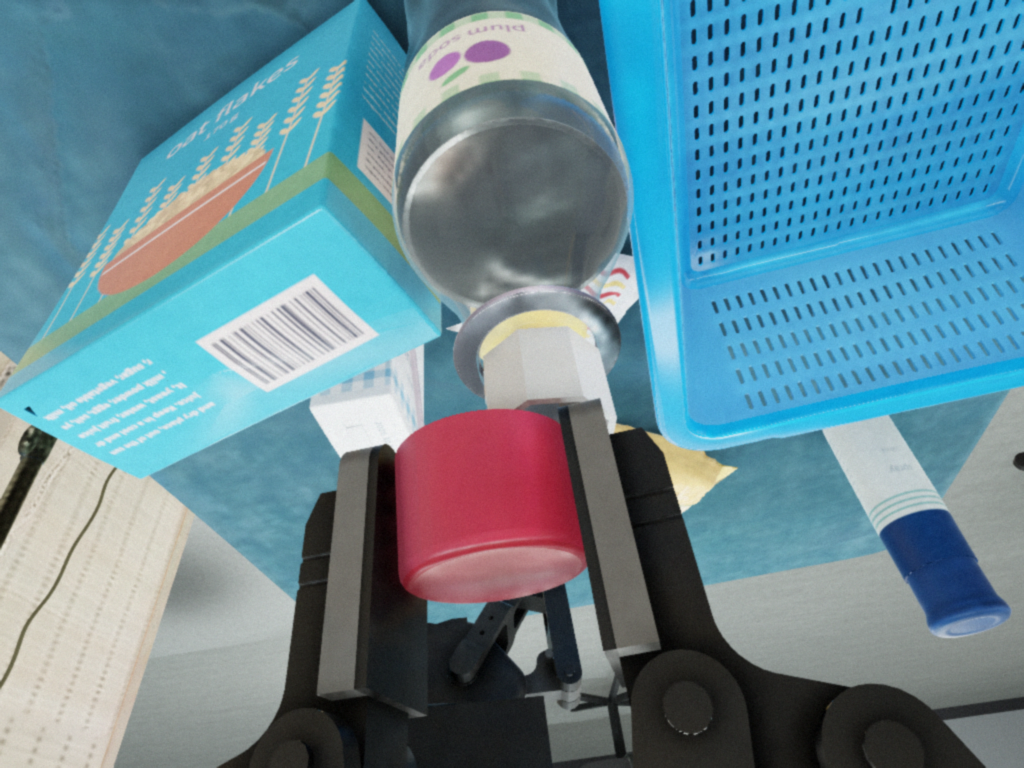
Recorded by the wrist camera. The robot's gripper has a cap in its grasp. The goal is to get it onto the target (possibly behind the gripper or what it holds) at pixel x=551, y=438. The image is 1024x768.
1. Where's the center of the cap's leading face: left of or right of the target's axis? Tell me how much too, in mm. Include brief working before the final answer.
Leading end at (483, 455), target at (551, 438)
Gap along the axis ≈ 5.3 mm
Pushed straight on, it lands at (481, 430)
Its miss has a component of 68.8 px left
Scale that way ≈ 5.63 px/mm
Offset = 68.8 / 5.63 = 12.2 mm
Final answer: left, 12.2 mm
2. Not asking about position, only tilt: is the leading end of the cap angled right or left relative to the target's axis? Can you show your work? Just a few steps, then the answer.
Leading end at (483, 455)
20 mm back along its center line: (497, 572)
If it were straight, that would be at (491, 566)
The difference has a component of 4.2 px right
At about 6.69 px/mm, that's 4.2 / 6.69 = 0.6 mm
Its rear end leans asin(0.6 / 20) = 2° that way, so its leading end points left
Final answer: left
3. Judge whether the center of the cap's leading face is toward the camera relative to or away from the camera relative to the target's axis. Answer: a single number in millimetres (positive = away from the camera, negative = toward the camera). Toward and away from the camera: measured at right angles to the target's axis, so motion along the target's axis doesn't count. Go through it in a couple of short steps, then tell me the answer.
Leading end at (483, 455), target at (551, 438)
Gap along the axis ≈ 5.3 mm
Pushed straight on, it lands at (481, 430)
Its miss has a component of 16.6 px toward the camera
Scale that way ≈ 3.39 px/mm
Offset = 16.6 / 3.39 = 4.9 mm
Final answer: -4.9
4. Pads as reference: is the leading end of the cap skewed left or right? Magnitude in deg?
left, 1 deg
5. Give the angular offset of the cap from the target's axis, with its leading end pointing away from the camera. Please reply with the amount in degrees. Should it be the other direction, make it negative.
-8
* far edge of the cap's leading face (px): (491, 490)
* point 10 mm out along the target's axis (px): (559, 485)
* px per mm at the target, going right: 5.5
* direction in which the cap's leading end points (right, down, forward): [-0.13, -0.83, 0.55]
